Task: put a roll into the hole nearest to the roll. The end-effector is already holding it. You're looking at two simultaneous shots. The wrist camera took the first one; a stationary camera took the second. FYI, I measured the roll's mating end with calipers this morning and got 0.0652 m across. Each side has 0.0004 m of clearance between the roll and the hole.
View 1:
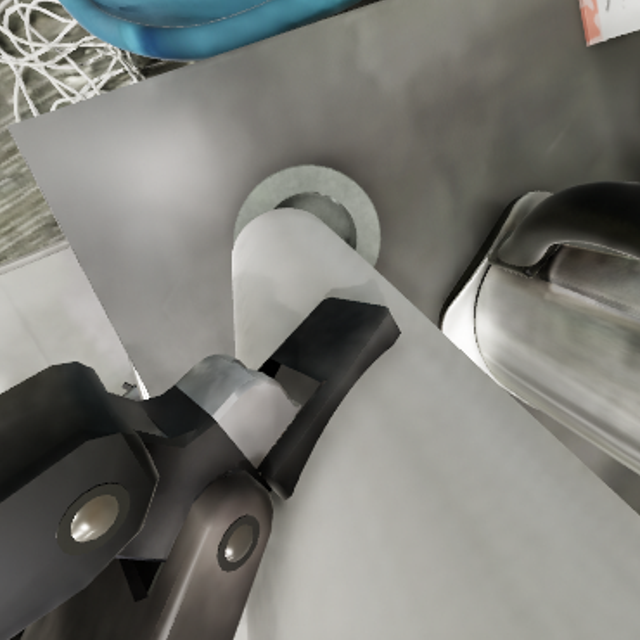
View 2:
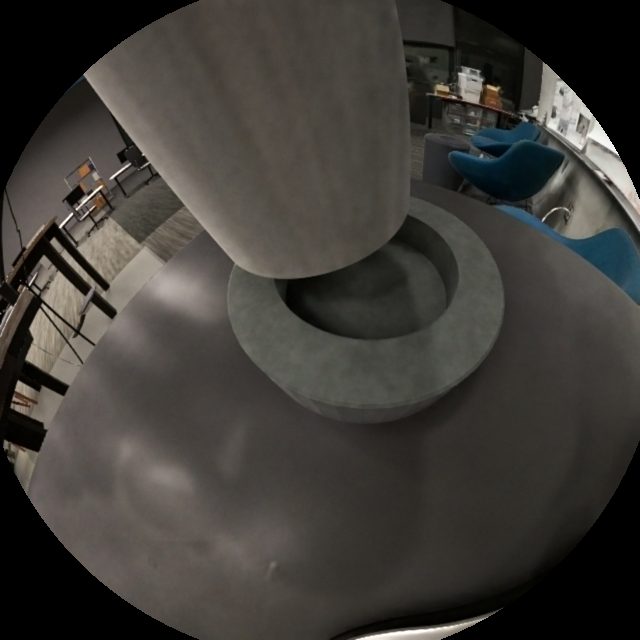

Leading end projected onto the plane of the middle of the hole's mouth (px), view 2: (318, 239)
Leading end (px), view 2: (309, 200)
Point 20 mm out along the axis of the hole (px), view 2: (364, 205)
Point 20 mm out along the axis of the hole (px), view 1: (315, 244)
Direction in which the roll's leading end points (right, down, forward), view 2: [0.25, 0.38, 0.89]
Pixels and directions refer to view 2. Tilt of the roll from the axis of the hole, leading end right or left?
Right
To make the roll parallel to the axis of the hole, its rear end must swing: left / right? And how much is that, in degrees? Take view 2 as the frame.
Right, 6 deg
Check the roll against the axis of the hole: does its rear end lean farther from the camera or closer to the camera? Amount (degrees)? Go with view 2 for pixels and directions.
Closer, 9 deg
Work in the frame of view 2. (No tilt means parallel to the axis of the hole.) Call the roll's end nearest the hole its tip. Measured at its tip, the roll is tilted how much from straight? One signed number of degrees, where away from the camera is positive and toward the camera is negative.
+9°
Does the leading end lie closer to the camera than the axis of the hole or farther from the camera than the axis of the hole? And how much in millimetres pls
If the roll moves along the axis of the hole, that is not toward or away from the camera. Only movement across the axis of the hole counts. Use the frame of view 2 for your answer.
Farther, 11.5 mm
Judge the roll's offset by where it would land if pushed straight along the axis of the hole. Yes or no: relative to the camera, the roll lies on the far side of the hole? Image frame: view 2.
Yes
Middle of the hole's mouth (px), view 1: (310, 240)
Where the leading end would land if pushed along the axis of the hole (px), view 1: (283, 253)
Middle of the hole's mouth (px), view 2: (366, 255)
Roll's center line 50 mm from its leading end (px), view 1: (302, 293)
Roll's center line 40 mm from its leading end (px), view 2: (265, 90)
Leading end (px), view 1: (285, 258)
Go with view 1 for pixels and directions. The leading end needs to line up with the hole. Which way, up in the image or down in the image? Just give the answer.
Up
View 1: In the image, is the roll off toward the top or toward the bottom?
Bottom
